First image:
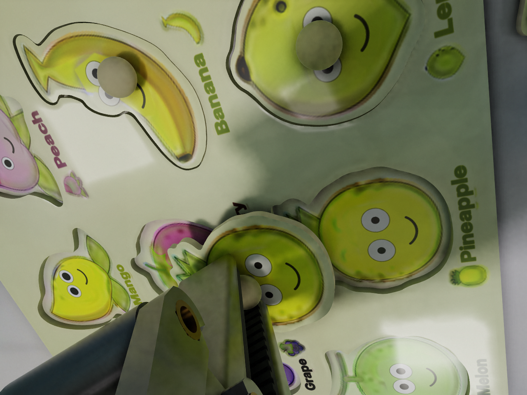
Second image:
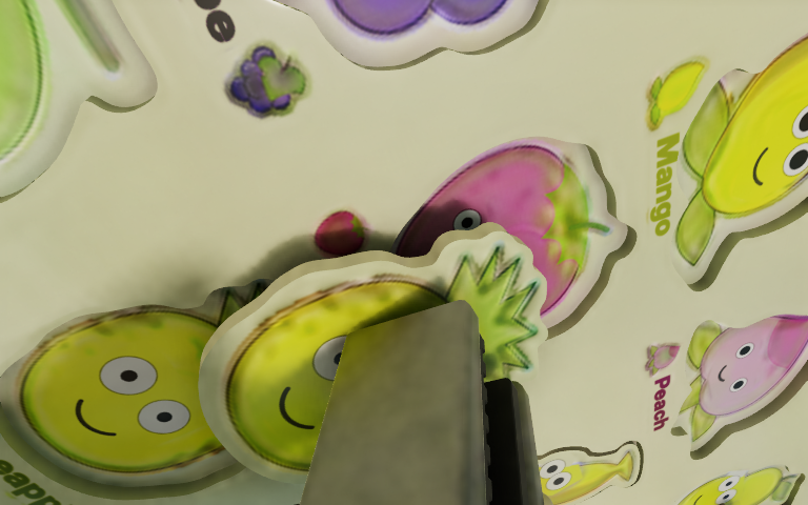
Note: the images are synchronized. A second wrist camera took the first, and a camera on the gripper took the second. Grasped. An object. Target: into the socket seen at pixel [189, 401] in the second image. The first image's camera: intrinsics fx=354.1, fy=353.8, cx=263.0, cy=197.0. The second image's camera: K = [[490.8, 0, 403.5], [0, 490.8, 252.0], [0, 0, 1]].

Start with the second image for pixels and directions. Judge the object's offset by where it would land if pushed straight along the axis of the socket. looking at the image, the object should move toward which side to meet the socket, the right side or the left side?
the left side
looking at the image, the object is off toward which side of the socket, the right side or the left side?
the right side
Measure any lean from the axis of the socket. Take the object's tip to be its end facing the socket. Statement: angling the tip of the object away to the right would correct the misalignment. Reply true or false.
true
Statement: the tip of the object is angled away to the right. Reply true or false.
false
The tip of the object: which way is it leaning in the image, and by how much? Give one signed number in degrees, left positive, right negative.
1.7°
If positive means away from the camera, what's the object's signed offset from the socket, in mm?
-16 mm
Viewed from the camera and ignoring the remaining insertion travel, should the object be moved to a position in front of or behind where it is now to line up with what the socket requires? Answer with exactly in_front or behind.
behind
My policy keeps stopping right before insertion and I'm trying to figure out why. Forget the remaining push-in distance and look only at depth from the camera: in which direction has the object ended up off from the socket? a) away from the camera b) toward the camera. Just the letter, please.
b
